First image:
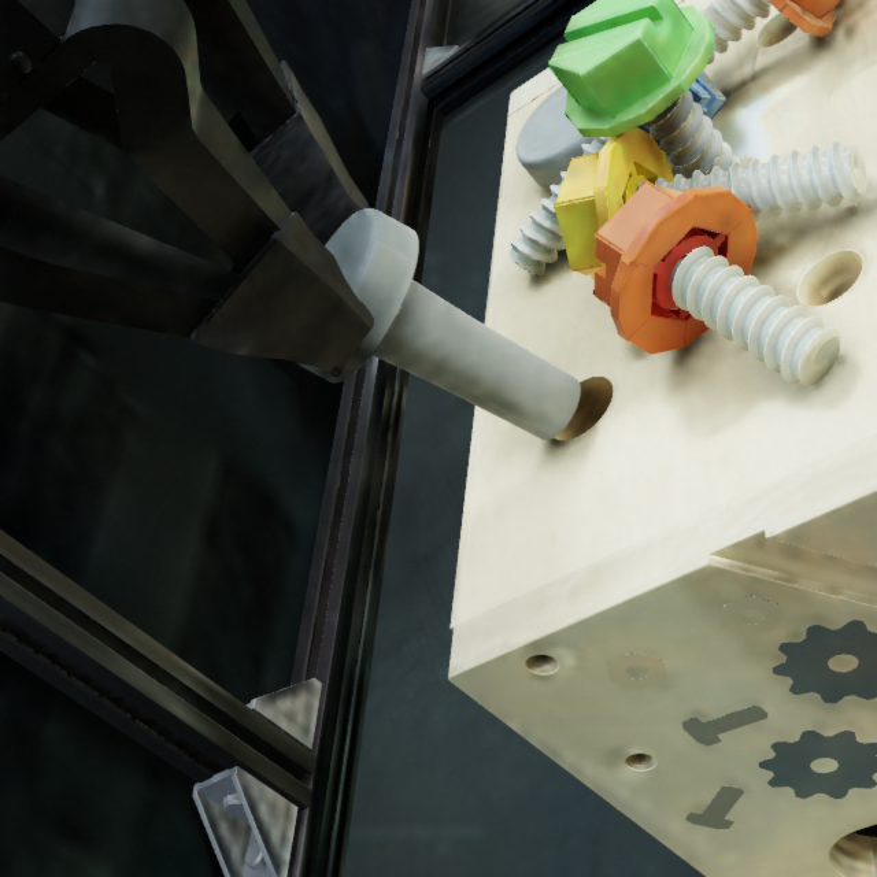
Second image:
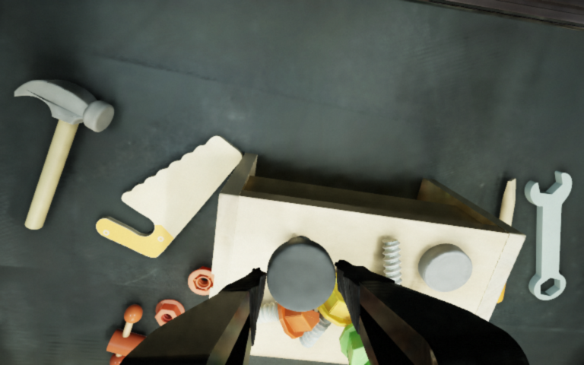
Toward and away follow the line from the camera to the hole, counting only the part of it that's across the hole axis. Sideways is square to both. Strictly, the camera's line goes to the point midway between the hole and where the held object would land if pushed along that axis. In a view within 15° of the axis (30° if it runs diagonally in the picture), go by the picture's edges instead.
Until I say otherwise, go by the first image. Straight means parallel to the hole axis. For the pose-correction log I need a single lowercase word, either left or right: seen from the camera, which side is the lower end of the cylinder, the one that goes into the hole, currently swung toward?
right

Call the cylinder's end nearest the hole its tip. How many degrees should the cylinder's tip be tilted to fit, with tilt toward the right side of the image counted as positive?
-15°

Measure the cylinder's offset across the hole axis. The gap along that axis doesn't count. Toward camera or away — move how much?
2 mm away from the camera.

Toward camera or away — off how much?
2 mm toward the camera.

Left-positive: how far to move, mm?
-3 mm

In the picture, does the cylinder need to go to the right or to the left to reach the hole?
It needs to go to the right.

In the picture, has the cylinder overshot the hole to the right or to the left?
It has overshot to the left.
